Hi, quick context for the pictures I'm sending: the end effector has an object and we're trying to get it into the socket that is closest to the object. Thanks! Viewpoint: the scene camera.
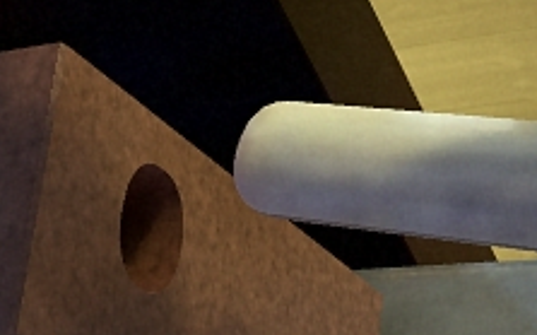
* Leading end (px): [247, 155]
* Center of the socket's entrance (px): [152, 228]
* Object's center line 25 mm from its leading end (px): [485, 180]
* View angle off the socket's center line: 57.3 degrees
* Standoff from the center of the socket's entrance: 11 mm
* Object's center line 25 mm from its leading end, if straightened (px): [492, 127]
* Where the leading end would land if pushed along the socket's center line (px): [150, 167]
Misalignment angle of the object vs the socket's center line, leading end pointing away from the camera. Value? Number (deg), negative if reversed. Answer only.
+3.8
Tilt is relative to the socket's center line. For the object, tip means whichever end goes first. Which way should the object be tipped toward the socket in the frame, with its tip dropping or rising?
dropping
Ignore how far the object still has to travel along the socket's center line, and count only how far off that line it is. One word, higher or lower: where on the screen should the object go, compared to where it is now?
lower
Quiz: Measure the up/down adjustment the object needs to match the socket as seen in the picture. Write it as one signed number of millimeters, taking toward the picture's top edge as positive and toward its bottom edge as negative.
-6 mm
